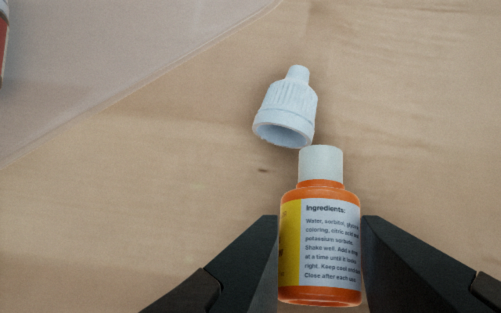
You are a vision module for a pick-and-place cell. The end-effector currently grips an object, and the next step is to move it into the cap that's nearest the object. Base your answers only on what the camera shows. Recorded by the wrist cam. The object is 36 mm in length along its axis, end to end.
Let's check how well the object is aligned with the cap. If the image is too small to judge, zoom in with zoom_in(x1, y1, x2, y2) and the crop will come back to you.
zoom_in(210, 43, 480, 313)
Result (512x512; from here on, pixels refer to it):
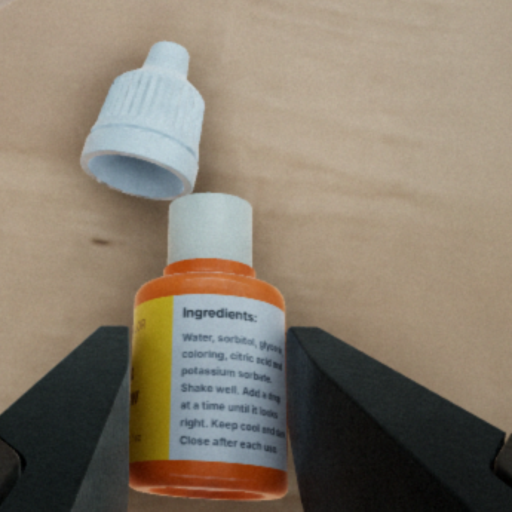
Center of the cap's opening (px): x=135, y=176
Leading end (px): x=210, y=208
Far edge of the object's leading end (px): x=204, y=223
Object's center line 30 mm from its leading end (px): x=206, y=441
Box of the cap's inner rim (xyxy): [88, 154, 183, 197]
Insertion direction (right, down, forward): [0.27, -0.92, 0.30]
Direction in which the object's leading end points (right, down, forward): [0.07, -0.93, 0.36]
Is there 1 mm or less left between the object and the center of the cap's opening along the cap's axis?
No
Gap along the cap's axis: 5.8 mm
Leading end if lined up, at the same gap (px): x=125, y=213
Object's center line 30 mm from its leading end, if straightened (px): x=154, y=433
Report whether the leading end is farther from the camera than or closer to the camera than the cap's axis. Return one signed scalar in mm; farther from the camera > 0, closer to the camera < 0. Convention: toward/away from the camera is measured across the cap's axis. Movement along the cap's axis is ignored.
-10.8
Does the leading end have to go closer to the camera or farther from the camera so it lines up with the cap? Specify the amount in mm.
Farther, 10.8 mm
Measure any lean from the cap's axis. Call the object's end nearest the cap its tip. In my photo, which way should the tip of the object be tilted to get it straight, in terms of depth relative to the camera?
Toward the camera
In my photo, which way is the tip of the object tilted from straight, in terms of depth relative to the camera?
Away from the camera
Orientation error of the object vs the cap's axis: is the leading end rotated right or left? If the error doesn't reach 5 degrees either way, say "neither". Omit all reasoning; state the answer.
Left
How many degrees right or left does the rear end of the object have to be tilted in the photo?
12° left.
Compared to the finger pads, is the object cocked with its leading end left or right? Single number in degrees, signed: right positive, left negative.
3
